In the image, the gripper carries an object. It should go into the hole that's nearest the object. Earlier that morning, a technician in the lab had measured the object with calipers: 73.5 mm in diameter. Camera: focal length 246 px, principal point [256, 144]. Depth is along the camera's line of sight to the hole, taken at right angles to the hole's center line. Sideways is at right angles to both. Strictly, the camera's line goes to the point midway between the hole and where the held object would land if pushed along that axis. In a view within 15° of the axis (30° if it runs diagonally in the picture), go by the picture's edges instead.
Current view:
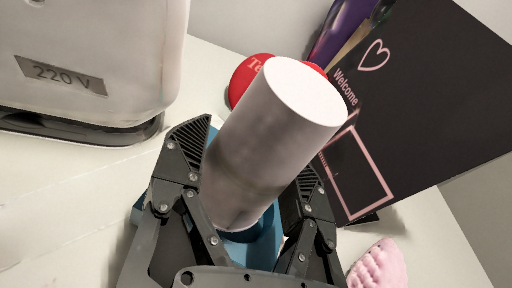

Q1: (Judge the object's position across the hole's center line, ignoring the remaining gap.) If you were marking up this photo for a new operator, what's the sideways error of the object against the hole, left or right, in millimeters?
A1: Left, 16 mm
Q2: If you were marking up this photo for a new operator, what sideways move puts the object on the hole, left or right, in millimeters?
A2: Right, 16 mm
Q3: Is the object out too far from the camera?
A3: No
